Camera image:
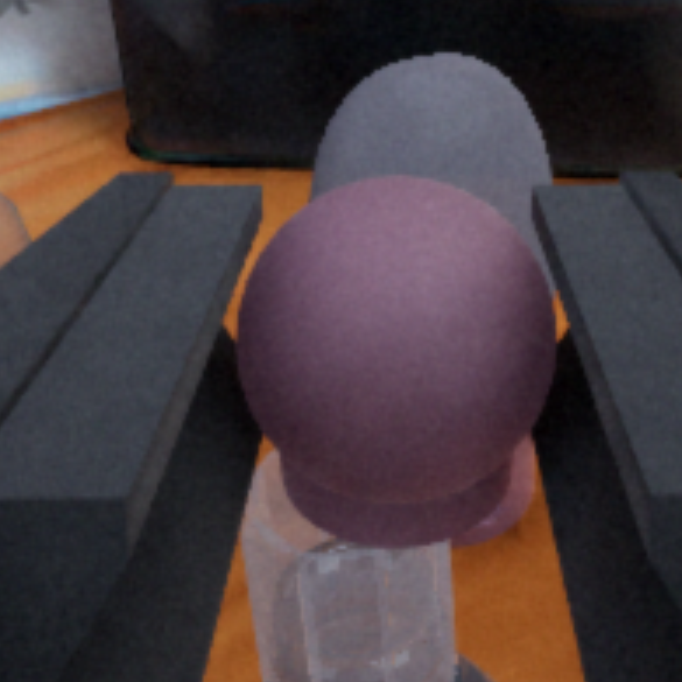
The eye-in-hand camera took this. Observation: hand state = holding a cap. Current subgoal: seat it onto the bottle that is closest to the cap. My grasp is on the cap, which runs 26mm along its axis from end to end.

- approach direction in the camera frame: [0.05, 0.90, 0.43]
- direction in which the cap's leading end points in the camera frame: [-0.01, 0.91, 0.41]
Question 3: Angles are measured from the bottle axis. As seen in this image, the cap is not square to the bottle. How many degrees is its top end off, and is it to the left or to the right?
4 degrees, to the right
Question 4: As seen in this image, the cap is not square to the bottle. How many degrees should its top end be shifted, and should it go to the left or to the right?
4 degrees, to the left
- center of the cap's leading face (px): [397, 465]
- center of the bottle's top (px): [343, 486]
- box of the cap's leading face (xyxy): [280, 392, 512, 550]
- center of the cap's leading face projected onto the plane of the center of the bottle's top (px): [400, 506]
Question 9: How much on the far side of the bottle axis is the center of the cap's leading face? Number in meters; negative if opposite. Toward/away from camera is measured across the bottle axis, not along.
-0.003
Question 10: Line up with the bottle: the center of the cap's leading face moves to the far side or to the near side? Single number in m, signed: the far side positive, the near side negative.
0.003
